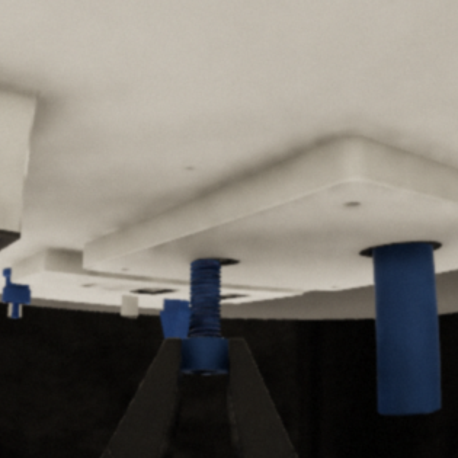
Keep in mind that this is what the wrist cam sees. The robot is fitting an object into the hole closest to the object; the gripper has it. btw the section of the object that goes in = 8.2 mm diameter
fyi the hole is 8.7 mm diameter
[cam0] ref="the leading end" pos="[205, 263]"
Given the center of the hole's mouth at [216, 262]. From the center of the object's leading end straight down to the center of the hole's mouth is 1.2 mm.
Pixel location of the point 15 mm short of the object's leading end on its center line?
[205, 319]
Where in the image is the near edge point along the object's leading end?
[205, 258]
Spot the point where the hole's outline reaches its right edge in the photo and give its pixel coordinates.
[232, 262]
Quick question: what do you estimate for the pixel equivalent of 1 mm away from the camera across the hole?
0.6
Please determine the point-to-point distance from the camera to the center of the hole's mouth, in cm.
15.0 cm
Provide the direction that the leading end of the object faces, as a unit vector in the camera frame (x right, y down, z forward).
[0.01, -0.88, 0.47]
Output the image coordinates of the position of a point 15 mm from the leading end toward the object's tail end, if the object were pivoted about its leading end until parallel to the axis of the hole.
[205, 320]
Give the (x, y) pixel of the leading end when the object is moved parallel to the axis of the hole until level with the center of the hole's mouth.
[205, 259]
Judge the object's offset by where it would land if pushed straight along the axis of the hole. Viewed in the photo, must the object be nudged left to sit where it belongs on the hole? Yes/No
No
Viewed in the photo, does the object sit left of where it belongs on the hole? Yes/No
Yes
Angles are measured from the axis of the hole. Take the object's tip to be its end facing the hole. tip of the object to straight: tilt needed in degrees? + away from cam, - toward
-8°
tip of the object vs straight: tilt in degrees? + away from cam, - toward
+8°
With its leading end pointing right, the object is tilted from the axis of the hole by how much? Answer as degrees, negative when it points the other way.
0
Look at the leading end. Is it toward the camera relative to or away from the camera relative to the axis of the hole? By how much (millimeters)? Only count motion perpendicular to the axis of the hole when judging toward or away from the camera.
Can't tell exactly from this view: somewhere between 10.0 mm toward and 1.0 mm away. A closer look or another angle would help.
